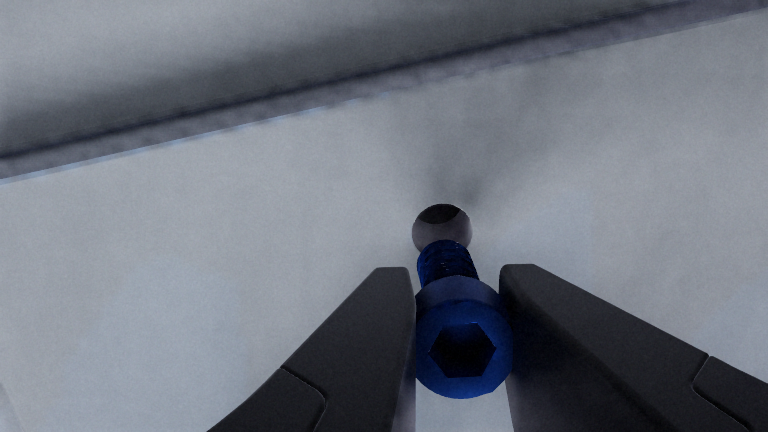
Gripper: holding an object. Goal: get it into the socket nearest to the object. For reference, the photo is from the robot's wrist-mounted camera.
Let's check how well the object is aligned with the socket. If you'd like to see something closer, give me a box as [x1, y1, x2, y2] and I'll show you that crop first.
[290, 140, 550, 400]
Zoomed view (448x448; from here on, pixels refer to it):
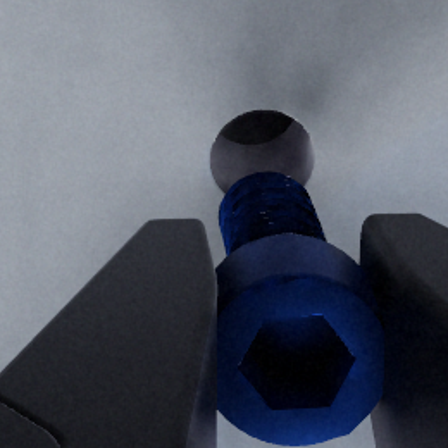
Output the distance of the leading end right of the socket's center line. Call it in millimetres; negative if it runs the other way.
-0.5
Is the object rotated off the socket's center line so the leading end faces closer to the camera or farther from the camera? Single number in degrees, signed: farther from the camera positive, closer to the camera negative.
5
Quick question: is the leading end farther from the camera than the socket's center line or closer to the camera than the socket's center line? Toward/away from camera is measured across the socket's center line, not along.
Farther
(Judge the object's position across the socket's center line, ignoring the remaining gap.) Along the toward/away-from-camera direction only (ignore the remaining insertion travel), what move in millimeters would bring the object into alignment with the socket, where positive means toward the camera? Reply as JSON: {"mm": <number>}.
{"mm": 1.6}
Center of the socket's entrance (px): [262, 159]
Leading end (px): [266, 214]
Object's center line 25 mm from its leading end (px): [293, 341]
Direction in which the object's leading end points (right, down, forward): [-0.01, -0.29, 0.96]
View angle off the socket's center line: 24 degrees
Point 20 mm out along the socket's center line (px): [281, 263]
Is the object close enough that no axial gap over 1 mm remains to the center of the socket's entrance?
No
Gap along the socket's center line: 7.8 mm
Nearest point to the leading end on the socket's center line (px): [269, 196]
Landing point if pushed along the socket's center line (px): [259, 176]
